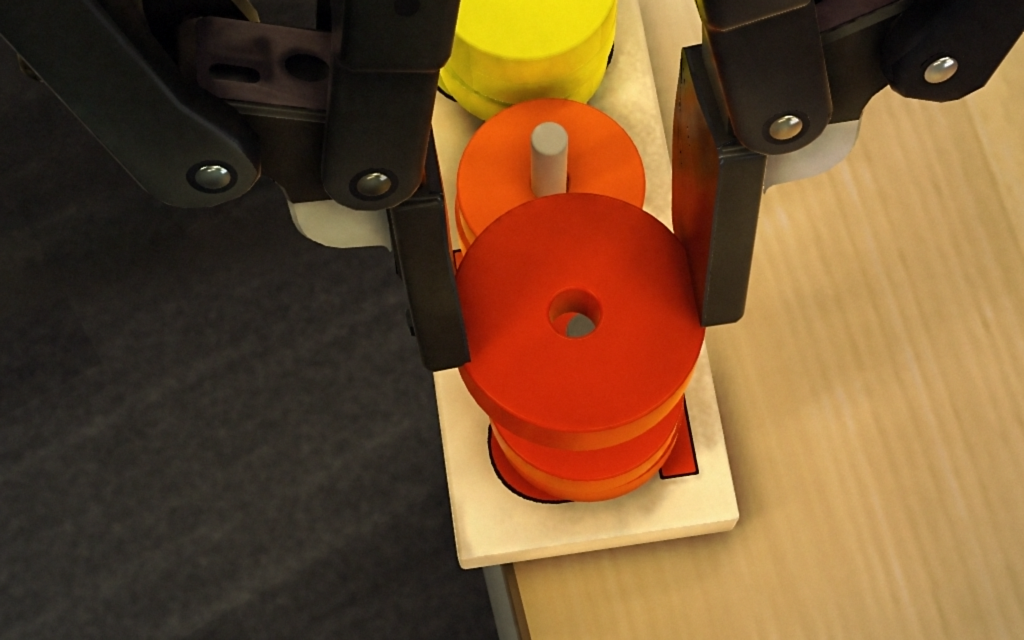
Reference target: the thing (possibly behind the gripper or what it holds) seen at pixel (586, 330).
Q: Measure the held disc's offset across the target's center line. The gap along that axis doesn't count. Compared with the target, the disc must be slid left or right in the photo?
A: Right
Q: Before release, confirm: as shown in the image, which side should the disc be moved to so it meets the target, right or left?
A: Right
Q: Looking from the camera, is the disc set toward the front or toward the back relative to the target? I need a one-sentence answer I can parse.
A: It is set toward the front.
